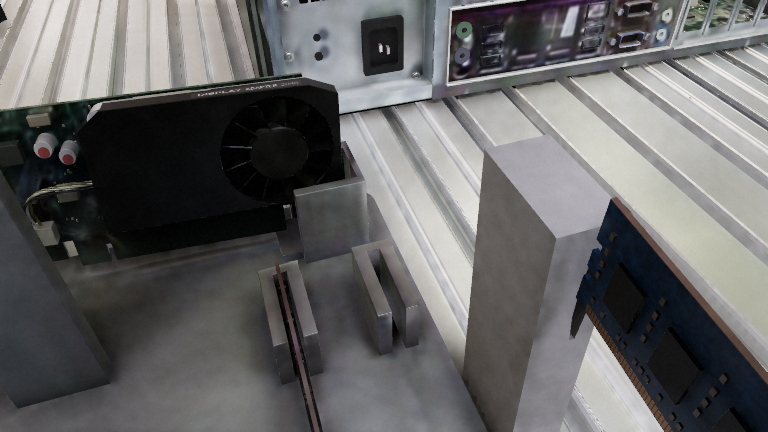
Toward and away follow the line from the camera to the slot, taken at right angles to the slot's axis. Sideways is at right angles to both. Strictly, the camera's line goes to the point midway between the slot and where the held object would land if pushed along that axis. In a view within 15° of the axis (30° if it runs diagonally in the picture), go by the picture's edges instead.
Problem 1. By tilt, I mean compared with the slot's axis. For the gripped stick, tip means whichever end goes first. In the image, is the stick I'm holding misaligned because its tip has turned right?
Yes
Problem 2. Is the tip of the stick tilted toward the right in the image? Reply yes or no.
yes
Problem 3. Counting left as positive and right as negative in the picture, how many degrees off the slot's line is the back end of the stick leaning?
3°
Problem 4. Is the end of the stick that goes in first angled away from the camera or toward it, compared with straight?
toward
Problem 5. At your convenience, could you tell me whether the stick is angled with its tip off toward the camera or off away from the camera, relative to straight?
Toward
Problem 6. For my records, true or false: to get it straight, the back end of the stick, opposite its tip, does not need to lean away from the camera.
True
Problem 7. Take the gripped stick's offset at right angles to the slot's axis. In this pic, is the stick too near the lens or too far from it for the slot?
Too near
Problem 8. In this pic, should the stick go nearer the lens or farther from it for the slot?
Farther
